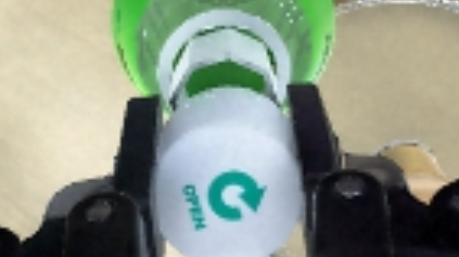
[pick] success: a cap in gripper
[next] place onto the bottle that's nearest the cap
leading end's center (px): (227, 152)
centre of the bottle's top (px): (225, 105)
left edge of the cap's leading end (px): (157, 154)
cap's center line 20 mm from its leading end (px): (228, 195)
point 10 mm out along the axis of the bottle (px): (225, 125)
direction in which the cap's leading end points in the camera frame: [-0.04, -0.15, 0.99]
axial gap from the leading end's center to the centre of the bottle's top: 9 mm
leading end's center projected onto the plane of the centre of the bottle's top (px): (227, 133)
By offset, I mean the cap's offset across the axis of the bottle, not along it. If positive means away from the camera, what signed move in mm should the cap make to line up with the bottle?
-7 mm
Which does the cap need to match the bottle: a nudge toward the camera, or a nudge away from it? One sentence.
It needs a nudge toward the camera.
